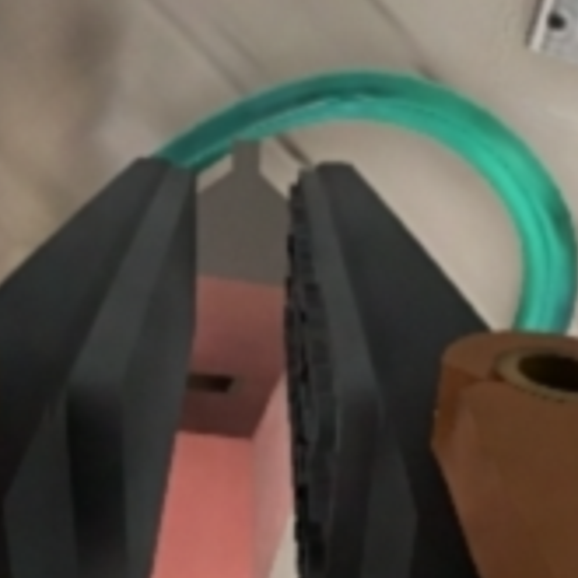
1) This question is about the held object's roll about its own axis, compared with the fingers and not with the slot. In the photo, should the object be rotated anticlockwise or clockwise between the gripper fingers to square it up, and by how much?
It should be rotated 11° anticlockwise between the fingers.
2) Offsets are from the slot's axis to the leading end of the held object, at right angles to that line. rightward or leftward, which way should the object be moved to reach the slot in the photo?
leftward
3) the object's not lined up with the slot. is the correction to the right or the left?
to the left
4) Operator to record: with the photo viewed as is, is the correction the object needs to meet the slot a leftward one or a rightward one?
Leftward
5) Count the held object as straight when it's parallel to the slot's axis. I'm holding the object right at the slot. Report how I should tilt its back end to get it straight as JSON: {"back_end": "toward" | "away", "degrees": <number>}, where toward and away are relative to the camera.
{"back_end": "away", "degrees": 16}
